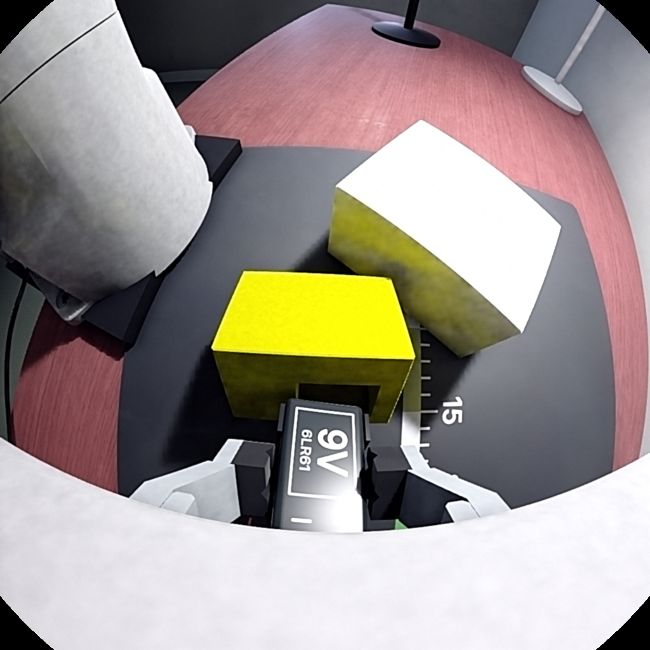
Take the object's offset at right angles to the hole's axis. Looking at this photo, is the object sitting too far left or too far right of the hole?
It's sitting too far left.

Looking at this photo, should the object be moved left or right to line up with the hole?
It should be moved right.

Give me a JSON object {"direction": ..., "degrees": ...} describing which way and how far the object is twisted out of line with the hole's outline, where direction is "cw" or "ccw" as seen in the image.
{"direction": "cw", "degrees": 8}

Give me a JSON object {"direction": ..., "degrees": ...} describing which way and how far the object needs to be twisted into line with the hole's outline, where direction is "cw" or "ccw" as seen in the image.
{"direction": "ccw", "degrees": 8}

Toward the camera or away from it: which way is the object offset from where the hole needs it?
Toward
